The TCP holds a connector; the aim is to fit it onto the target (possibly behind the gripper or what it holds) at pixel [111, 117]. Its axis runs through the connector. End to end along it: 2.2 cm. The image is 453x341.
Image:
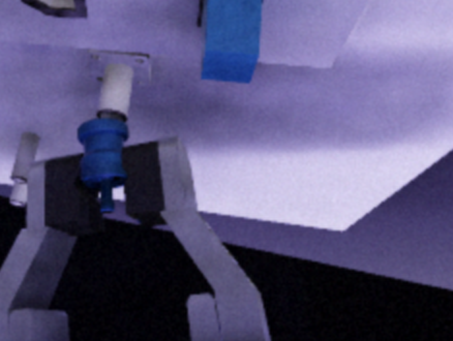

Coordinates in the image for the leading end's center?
(102,127)

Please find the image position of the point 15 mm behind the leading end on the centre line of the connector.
(106,183)

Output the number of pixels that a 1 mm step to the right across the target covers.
3.7

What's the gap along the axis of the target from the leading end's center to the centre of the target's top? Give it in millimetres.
2.9 mm

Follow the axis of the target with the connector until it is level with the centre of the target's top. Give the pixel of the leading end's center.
(104,117)

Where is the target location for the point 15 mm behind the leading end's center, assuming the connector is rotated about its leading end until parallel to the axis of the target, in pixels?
(93,182)

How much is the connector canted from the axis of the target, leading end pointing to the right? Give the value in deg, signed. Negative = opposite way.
-12

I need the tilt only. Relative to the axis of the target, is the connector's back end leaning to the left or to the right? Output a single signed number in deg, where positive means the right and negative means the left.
12

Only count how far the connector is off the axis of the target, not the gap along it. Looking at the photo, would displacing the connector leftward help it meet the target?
No
